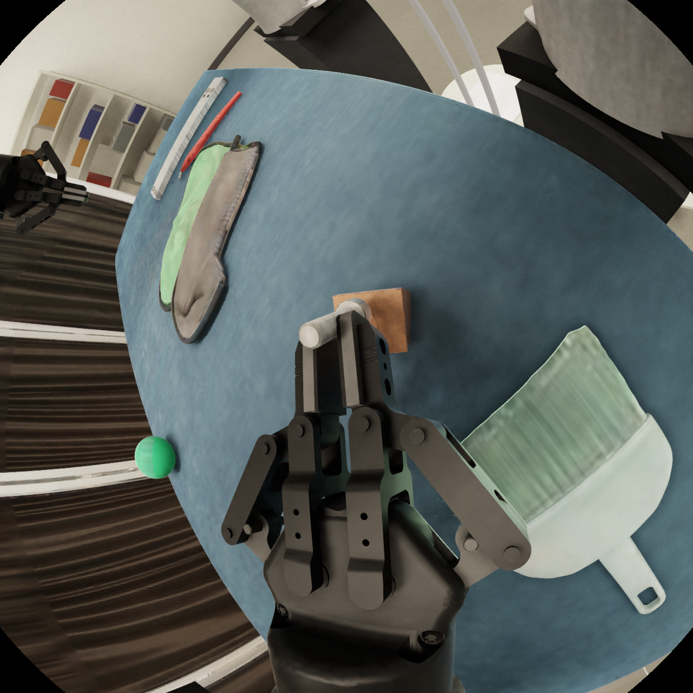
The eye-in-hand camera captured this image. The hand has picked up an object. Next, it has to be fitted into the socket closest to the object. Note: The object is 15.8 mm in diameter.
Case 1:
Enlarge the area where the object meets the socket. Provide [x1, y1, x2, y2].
[290, 250, 400, 360]
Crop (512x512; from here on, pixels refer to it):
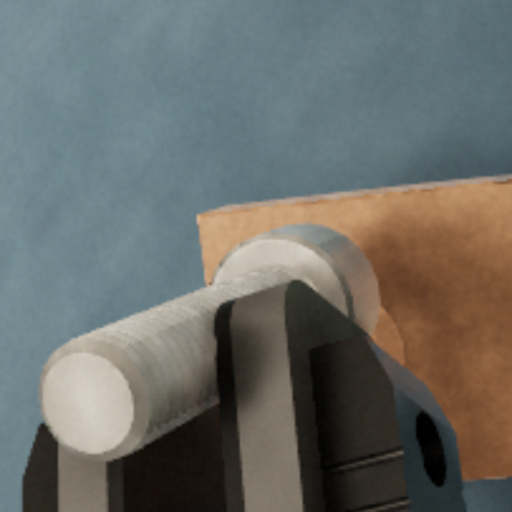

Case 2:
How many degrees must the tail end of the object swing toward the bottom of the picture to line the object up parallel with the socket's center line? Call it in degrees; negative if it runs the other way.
-2.9

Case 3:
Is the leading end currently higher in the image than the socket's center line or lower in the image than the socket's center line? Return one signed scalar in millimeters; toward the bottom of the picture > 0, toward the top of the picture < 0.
-9.1

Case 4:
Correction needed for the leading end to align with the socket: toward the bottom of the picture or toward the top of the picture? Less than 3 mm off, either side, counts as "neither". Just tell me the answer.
Down

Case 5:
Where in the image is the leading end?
[311, 296]

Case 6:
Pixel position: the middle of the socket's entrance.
[332, 358]

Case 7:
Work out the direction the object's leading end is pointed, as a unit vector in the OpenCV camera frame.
[0.37, -0.26, 0.89]

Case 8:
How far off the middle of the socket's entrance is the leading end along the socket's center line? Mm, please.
Unclear from nearly end-on: about 11 to 28 mm. A side view would settle it.

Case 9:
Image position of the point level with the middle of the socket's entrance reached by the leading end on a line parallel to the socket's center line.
[326, 281]

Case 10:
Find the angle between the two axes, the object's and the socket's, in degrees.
13.1
